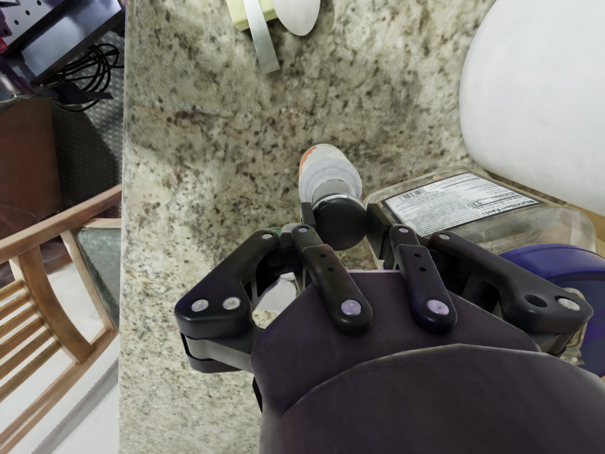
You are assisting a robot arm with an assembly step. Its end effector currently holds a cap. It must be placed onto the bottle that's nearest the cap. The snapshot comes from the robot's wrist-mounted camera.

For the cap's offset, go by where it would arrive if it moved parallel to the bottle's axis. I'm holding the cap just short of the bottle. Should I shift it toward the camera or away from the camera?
I should shift it toward the camera.
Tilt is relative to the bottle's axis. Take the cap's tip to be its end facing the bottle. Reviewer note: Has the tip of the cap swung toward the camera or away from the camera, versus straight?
The tip has swung 5° toward the camera.
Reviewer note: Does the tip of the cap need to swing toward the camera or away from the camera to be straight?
The tip needs to swing 5° away from the camera.
